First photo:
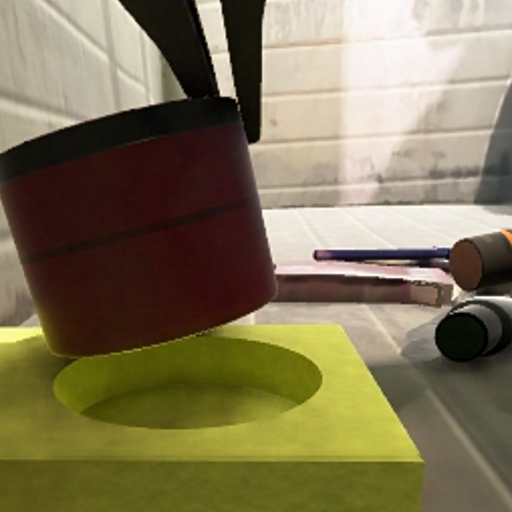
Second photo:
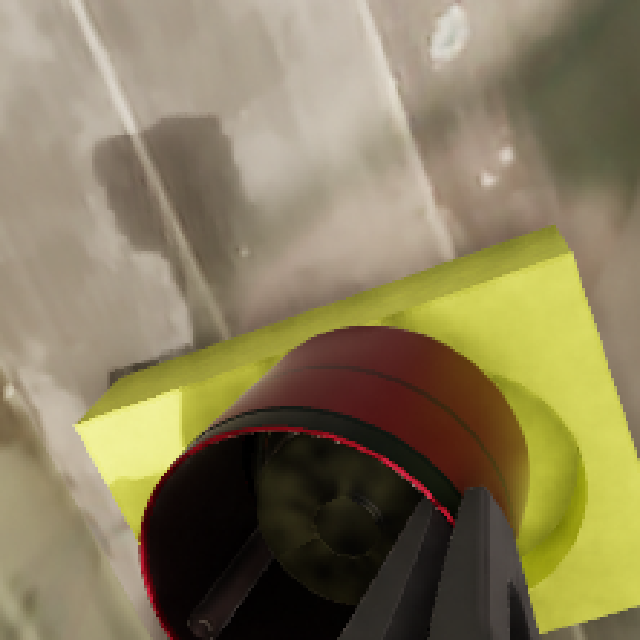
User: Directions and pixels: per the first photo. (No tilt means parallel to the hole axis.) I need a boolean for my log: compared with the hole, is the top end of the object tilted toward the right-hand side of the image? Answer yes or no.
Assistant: no

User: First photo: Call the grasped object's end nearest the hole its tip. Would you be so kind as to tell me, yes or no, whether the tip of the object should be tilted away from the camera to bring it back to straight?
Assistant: Yes

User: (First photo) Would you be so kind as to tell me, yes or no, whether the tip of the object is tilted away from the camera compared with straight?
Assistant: No

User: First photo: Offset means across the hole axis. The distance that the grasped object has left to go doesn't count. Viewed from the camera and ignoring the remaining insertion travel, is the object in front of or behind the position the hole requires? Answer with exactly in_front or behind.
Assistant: behind

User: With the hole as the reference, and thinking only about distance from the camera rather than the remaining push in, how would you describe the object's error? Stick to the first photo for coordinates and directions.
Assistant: Further from the camera than the target

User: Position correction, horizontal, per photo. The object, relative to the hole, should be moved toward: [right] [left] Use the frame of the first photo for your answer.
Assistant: Right

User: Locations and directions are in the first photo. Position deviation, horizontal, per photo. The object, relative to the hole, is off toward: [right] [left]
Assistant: Left
